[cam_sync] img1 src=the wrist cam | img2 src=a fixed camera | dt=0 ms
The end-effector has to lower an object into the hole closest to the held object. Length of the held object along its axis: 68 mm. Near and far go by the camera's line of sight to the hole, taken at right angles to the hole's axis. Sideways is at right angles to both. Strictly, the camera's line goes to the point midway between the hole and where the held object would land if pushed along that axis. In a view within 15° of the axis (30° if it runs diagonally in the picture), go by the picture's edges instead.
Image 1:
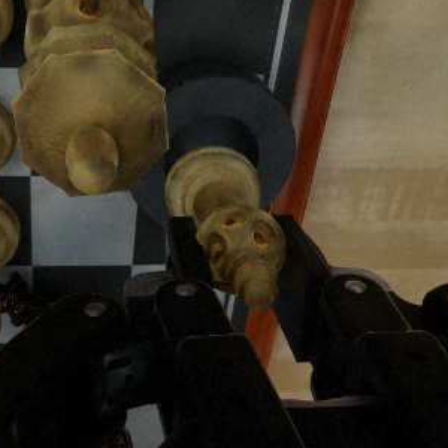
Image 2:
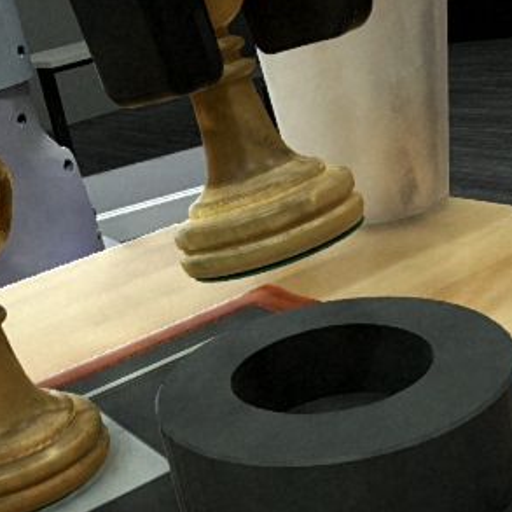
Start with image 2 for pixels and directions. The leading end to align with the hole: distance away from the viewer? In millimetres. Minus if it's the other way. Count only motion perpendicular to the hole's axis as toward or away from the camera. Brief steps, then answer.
Image 2: leading end at (275, 247), hole at (330, 365)
Image 1: leading end at (210, 189), hole at (210, 160)
Let g be the gap along the axis, d the offset away from image 2's camera, and s the offset to the right in image 2
s ≈ -5.0 mm
In image 2 it looks 19.2 mm out along the axis: 0.9 g + 0.43 d + 0.01 s = 19.2
In image 1 it looks -4.0 mm across the axis (right is positive): 0.89 d + 0.45 s = -4.0
Solving: g = 22.3 mm, d = -2.0 mm
=> 2.0

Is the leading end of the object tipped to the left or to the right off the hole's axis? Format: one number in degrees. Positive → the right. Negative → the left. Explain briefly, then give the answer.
Leading end at (275, 247)
20 mm back along its center line: (231, 121)
If it were straight, that would be at (250, 117)
The difference has a component of 20.0 px to the left
At about 6.88 px/mm, that's 20.0 / 6.88 = 2.9 mm
Its rear end leans asin(2.9 / 20) = 8° that way, so its leading end points to the right
=> 8

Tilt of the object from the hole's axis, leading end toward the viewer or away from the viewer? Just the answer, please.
toward
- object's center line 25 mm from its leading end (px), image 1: (225, 221)
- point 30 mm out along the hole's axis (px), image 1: (233, 205)
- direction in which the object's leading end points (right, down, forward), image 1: [-0.04, -0.38, 0.92]
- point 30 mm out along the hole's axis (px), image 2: (298, 188)
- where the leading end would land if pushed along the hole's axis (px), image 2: (300, 376)
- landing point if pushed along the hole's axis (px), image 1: (195, 157)

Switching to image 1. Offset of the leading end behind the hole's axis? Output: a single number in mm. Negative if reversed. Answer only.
-3.5

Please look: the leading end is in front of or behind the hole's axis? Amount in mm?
3.5 mm in front
